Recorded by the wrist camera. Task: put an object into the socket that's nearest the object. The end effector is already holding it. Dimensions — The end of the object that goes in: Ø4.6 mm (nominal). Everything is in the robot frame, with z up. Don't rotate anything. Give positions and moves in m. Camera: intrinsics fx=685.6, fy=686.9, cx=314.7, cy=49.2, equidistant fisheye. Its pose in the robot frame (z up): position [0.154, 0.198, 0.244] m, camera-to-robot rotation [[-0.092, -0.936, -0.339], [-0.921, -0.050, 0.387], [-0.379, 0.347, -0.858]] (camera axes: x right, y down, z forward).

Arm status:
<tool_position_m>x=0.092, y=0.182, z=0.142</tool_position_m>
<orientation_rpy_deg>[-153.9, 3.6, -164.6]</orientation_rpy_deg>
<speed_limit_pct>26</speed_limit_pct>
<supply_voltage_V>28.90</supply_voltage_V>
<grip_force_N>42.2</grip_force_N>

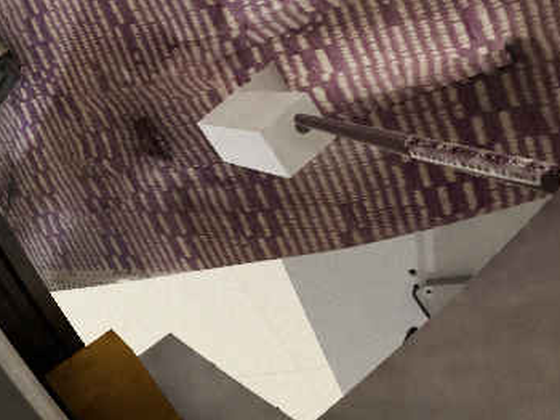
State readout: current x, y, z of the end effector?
x=0.092, y=0.182, z=0.142
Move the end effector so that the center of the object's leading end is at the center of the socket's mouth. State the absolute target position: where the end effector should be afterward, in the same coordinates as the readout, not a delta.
x=0.084, y=0.185, z=0.131
